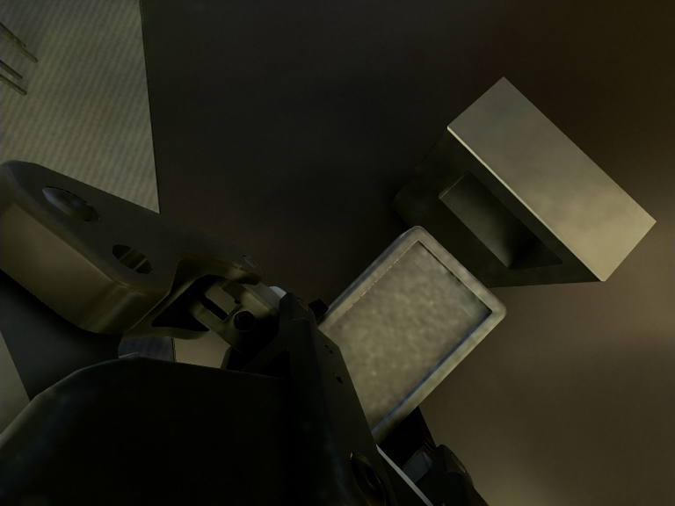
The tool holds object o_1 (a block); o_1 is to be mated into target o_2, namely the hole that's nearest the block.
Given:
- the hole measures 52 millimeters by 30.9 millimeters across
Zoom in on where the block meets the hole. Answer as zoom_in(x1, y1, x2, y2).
zoom_in(270, 70, 650, 450)
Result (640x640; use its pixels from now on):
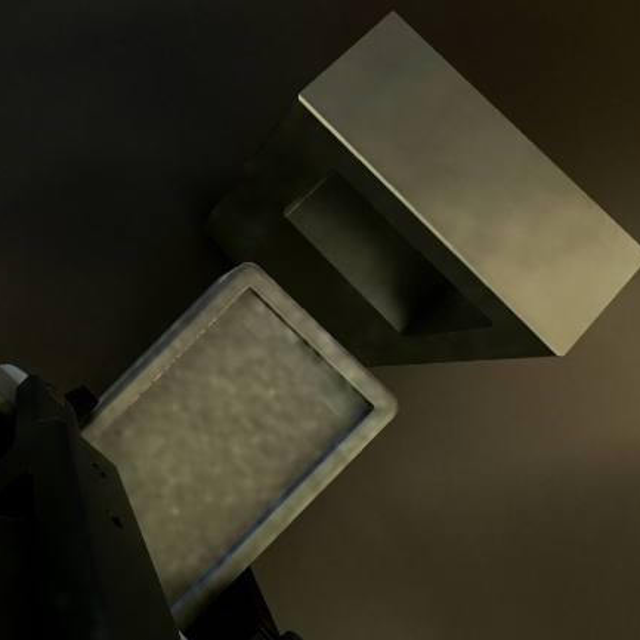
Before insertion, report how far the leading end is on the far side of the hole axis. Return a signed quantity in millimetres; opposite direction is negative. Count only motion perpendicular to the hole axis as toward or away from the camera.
3
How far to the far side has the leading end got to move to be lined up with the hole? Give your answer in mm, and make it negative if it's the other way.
-3
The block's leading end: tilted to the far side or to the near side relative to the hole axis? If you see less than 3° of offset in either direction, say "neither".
Near side
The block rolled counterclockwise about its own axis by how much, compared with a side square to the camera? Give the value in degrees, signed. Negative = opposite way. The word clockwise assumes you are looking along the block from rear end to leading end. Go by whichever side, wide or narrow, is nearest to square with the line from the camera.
-13
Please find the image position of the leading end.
(304, 329)
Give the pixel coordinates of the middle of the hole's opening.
(373, 261)
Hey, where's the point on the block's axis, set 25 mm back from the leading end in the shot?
(238, 397)
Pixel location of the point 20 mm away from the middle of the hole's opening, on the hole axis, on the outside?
(323, 311)
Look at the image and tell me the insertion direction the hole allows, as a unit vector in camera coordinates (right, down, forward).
[0.73, -0.66, 0.16]
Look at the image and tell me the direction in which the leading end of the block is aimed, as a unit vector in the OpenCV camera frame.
[0.71, -0.71, 0.02]
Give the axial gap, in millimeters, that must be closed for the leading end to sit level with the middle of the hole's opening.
26 mm
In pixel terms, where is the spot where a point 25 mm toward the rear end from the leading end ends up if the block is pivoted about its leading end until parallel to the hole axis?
(239, 395)
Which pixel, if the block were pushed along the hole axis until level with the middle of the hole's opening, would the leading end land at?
(368, 265)
